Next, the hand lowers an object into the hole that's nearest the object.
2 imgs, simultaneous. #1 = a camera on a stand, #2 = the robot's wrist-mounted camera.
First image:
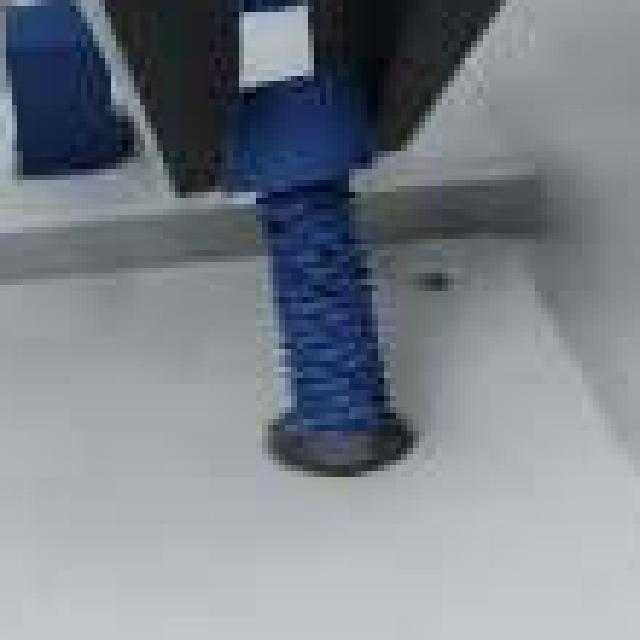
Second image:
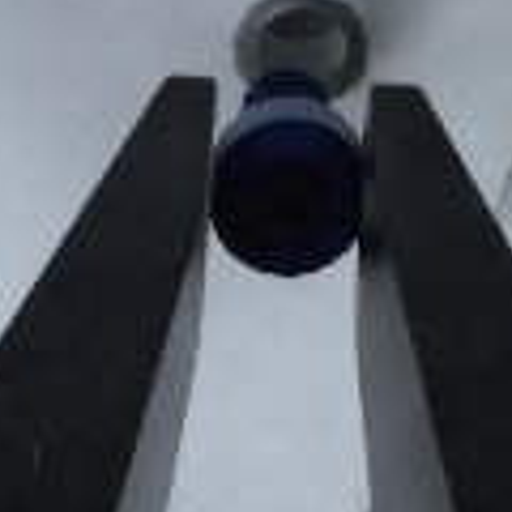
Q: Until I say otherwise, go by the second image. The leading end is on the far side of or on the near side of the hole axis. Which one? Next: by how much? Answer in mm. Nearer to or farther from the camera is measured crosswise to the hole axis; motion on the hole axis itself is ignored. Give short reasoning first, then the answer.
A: The second image: leading end at (285,111), hole at (300,49)
The first image: leading end at (343,425), hole at (338,438)
Let g be the gap along the axis, d the offset away from the second image's camera, and s the offset to the right in the second image
s ≈ -1.6 mm
In the second image it looks 5.6 mm out along the axis: 0.5 g + 0.87 d + 0.01 s = 5.6
In the first image it looks 1.0 mm out along the axis: 0.86 g - 0.46 d + 0.22 s = 1.0
Solving: g = 3.8 mm, d = 4.2 mm
So: far side, 4.2 mm

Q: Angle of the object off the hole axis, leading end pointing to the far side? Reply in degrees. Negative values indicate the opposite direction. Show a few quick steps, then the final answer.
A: Leading end at (285,111)
20 mm back along its center line: (287,167)
If it were straight, that would be at (287,239)
The difference has a component of 64.1 px to the near side
At about 10.18 px/mm, that's 64.1 / 10.18 = 6.3 mm
Its rear end leans asin(6.3 / 20) = 18° that way, so its leading end points to the far side
So: 18

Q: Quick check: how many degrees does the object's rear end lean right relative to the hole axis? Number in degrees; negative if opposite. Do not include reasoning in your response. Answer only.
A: 1
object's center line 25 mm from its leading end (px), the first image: (286,122)
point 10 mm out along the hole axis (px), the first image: (333,332)
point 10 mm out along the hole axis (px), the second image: (302,105)
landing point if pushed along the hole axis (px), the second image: (284,90)
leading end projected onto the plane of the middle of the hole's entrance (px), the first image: (345,465)

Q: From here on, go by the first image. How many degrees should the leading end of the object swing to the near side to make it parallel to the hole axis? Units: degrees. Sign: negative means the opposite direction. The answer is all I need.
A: -17

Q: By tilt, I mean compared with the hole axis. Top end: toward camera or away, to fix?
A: toward
